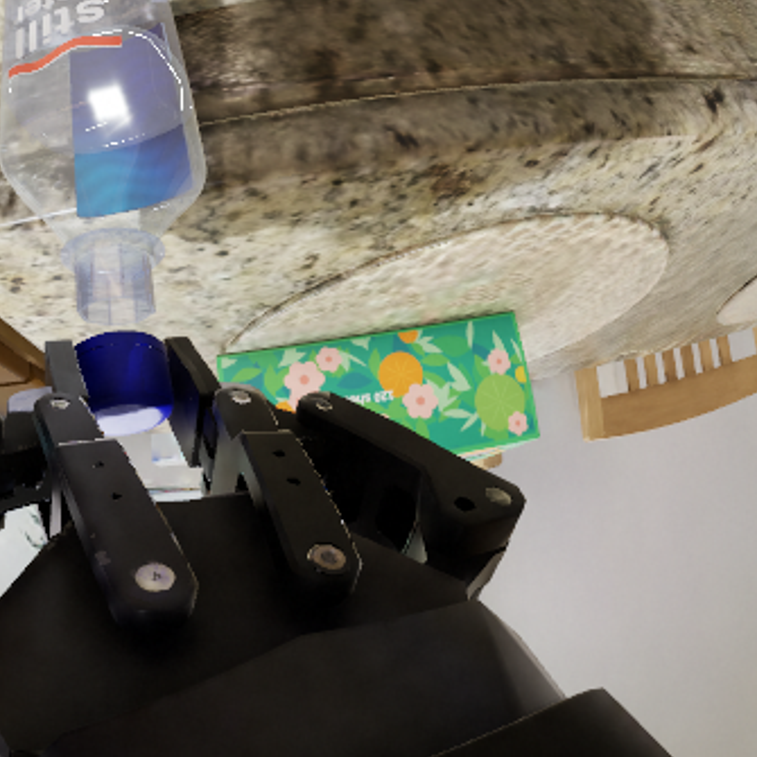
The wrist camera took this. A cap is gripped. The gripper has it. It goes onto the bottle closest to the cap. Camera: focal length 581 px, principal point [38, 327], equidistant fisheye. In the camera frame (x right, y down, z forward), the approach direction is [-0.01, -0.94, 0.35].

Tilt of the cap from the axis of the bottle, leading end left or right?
Left

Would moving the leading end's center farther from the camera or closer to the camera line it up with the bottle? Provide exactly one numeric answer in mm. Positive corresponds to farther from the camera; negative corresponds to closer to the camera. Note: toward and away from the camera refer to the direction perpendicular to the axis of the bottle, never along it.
-2.8

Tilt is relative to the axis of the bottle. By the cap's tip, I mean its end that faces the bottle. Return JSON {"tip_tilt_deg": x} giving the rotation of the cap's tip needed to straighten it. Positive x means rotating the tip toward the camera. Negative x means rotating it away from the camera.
{"tip_tilt_deg": 11}

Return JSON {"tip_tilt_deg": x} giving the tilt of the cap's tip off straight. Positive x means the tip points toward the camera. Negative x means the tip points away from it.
{"tip_tilt_deg": -11}

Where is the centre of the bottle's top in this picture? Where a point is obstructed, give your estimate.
[116, 312]

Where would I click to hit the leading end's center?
[116, 355]

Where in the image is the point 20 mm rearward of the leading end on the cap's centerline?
[123, 418]

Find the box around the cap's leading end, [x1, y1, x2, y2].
[67, 329, 166, 378]

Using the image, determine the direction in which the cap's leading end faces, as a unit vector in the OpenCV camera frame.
[-0.03, -0.85, 0.52]

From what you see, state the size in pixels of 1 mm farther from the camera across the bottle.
1.3

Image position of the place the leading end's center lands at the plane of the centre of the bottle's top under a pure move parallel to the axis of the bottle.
[114, 315]

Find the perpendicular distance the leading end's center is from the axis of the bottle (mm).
2.9 mm
